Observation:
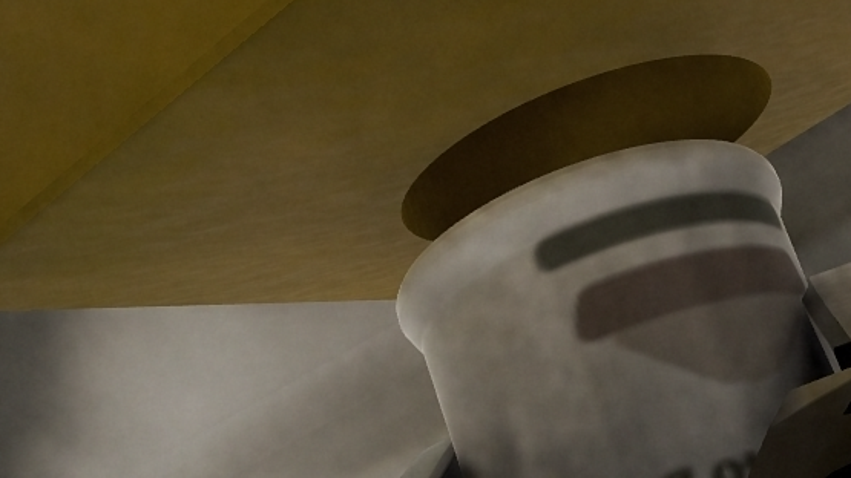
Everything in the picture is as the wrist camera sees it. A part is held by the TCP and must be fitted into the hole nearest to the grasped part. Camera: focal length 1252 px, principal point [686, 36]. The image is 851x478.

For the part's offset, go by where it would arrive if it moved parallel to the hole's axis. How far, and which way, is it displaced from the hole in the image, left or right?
4 mm left

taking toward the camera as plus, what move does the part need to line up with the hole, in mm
-4 mm

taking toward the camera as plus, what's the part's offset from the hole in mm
+4 mm

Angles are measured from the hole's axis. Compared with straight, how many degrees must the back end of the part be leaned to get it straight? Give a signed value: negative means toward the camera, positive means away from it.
+5°
